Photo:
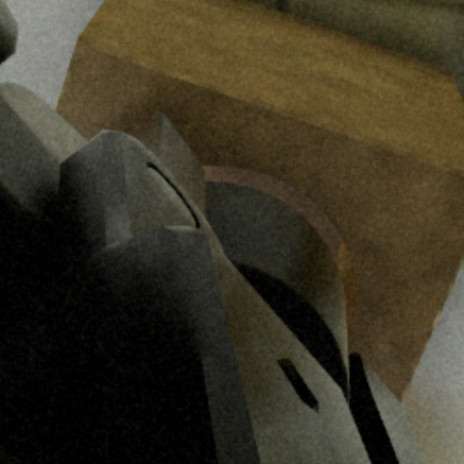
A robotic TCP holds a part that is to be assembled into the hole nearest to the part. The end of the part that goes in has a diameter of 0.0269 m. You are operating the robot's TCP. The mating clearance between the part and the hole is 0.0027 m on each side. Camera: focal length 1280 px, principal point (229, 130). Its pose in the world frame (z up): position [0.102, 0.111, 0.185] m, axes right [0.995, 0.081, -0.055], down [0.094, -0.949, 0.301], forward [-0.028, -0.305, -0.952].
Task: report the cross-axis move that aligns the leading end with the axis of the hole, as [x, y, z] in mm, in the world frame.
[-0.1, -6.6, 0.0]

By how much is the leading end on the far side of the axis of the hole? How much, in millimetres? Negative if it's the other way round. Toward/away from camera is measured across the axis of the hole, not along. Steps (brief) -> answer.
Leading end at (213, 304), hole at (217, 296)
Gap along the axis ≈ 16.2 mm
Pushed straight in, it lands at (222, 243)
Its miss has a component of 52.6 px toward the camera
Scale that way ≈ 7.96 px/mm
Offset = 52.6 / 7.96 = 6.6 mm
So: -6.6

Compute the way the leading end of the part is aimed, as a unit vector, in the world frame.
[0.00, -0.07, -1.00]

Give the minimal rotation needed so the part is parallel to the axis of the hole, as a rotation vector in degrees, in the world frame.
[4, 0, 0]

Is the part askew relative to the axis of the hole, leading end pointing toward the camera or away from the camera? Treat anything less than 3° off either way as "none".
away

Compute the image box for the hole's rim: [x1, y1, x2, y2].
[79, 165, 357, 418]

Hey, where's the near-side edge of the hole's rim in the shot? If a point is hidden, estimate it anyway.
(237, 165)

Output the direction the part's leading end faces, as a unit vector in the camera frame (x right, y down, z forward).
[0.05, -0.23, 0.97]

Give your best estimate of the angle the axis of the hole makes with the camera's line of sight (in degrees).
25°

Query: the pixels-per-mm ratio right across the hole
8.6
